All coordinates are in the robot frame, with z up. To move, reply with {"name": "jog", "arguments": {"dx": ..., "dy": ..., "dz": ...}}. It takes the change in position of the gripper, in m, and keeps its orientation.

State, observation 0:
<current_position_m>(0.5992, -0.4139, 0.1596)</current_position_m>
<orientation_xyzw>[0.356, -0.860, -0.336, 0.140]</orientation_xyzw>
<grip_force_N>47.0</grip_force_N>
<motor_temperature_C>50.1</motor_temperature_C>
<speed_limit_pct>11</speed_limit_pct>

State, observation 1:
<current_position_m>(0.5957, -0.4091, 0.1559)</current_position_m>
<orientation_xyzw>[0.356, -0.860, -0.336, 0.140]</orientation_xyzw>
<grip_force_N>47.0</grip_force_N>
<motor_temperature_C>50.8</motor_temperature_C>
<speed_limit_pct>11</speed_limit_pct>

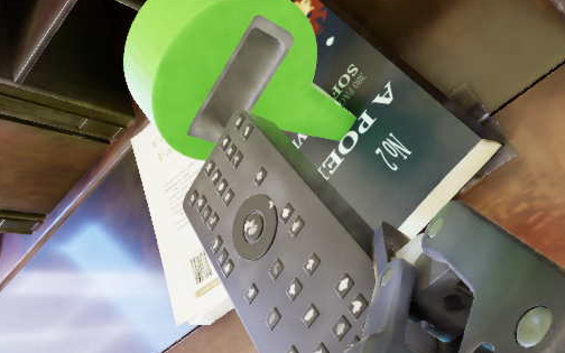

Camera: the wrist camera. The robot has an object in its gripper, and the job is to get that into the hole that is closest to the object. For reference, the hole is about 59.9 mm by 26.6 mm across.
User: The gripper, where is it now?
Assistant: (0.5957, -0.4091, 0.1559)
